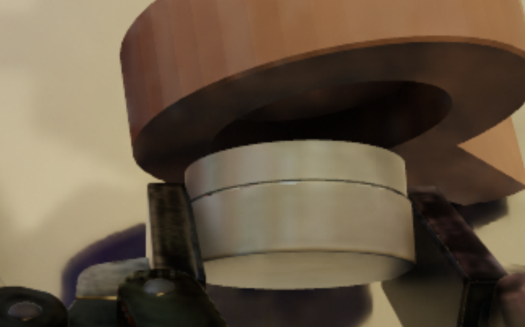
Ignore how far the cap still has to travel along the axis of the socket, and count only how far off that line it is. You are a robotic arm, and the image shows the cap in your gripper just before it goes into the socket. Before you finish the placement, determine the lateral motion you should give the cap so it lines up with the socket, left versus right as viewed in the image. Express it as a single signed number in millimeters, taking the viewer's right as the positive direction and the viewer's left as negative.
+8 mm

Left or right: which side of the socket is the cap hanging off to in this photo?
left

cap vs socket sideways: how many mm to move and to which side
8 mm, right

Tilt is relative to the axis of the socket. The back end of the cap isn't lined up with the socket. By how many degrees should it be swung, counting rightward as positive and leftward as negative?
+8°

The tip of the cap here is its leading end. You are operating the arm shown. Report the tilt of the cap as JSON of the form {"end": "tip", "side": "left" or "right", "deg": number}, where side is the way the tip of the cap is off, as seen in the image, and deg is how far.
{"end": "tip", "side": "right", "deg": 8}

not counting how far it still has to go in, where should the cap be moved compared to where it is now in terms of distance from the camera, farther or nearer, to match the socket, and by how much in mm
farther, 4 mm

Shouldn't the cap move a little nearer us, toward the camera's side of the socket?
No

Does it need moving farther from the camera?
Yes.
